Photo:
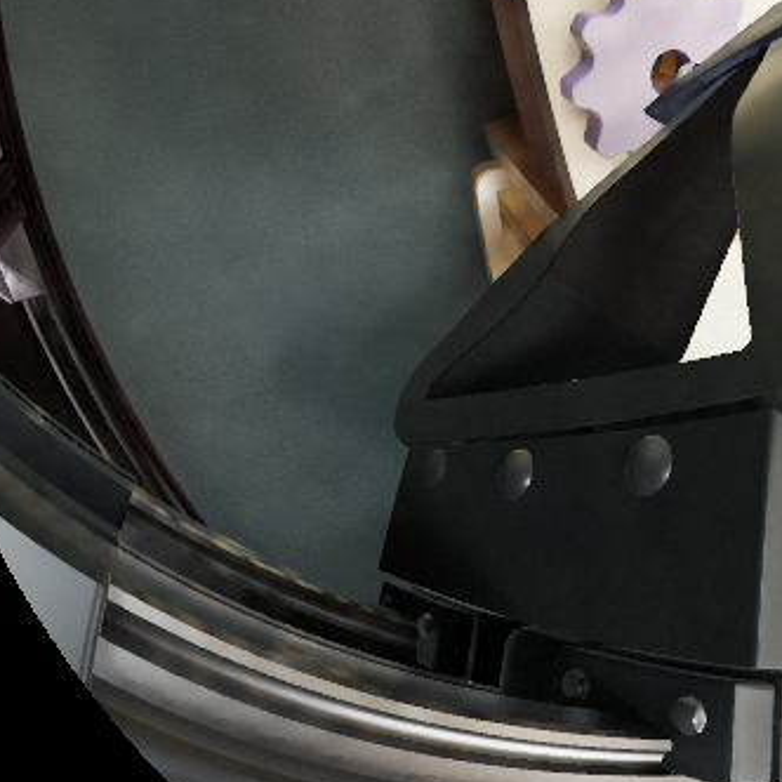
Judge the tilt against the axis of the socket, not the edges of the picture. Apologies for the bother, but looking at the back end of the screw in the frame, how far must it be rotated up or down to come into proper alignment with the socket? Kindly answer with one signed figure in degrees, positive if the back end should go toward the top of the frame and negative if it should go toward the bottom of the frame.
-11°

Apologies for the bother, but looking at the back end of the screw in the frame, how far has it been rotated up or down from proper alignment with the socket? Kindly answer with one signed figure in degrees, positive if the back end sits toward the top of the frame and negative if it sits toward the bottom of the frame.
+11°

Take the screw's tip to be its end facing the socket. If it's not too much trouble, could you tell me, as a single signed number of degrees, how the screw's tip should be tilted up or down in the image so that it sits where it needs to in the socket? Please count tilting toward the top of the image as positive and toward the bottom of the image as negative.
+11°

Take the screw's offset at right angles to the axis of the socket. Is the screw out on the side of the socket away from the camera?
No

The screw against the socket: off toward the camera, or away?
toward the camera
